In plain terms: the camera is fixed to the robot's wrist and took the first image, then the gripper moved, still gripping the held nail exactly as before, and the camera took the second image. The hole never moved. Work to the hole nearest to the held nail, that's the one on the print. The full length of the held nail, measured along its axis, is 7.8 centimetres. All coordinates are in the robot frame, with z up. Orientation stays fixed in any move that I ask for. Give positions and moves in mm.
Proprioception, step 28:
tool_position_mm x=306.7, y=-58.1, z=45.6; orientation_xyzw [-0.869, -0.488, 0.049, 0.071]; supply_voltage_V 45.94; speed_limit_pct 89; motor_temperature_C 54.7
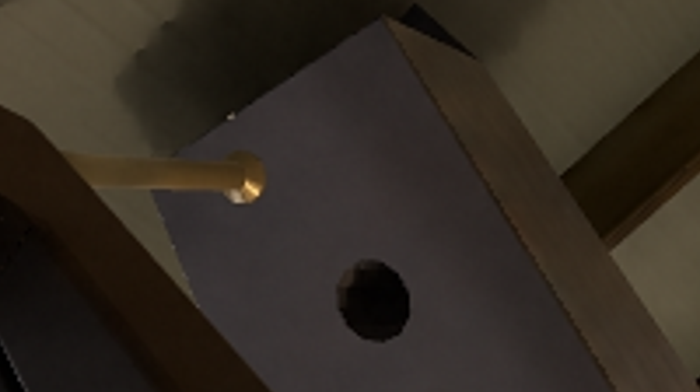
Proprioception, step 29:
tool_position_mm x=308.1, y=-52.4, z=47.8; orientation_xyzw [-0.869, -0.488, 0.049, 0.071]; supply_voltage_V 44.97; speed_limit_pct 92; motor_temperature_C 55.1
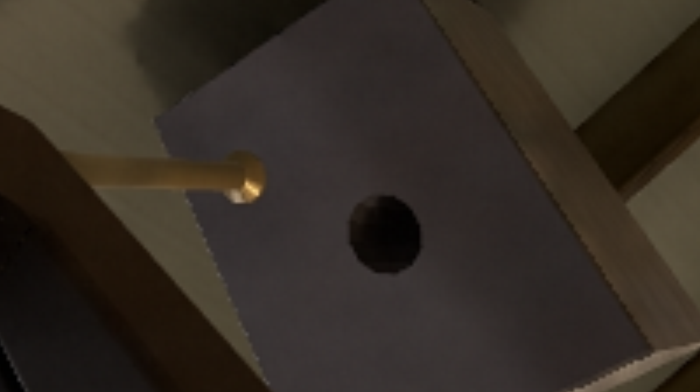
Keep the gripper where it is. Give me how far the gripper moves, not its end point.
x=0.0, y=0.0, z=0.0
